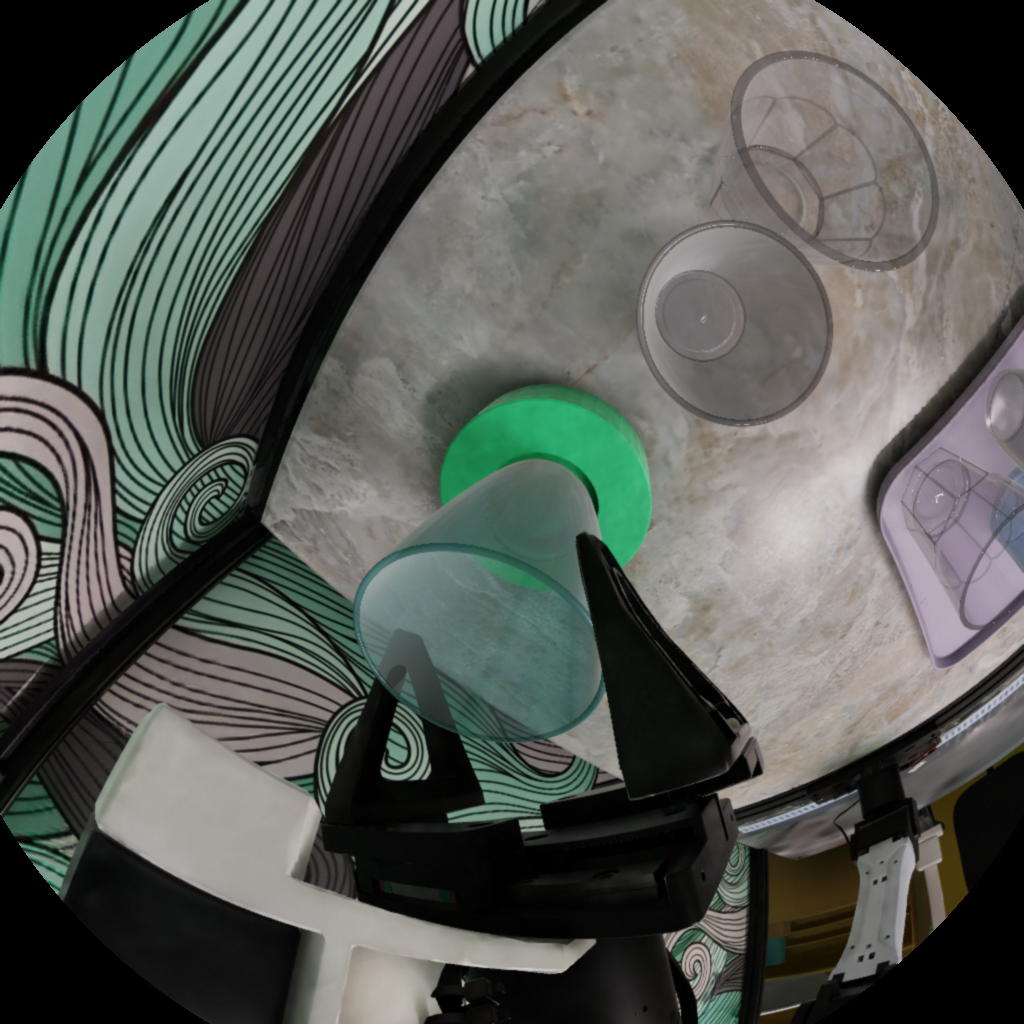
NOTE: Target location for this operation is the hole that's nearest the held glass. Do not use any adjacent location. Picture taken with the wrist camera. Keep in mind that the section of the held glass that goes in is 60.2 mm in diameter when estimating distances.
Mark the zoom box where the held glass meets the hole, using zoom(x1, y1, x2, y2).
zoom(330, 340, 720, 730)
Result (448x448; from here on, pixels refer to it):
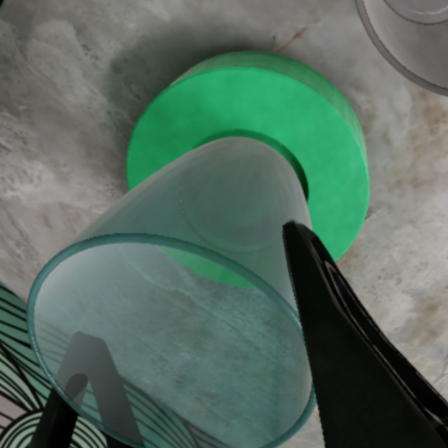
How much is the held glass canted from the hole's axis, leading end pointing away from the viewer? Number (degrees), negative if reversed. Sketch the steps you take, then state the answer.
If it were straight, the held glass would be seen about 31° from end-on
It's seen about 25° from end-on
Its tail end leans 31 - 25 = 6° toward the viewer, so its leading end points away from the viewer
So: 6
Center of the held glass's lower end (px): (239, 194)
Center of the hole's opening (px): (242, 191)
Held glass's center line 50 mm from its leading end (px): (217, 248)
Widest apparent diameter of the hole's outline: 132 px
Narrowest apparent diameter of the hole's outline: 114 px
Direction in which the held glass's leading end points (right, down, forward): [0.22, -0.40, 0.89]
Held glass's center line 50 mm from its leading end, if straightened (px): (213, 259)
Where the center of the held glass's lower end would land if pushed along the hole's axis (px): (241, 191)
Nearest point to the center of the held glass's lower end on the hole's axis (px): (240, 194)
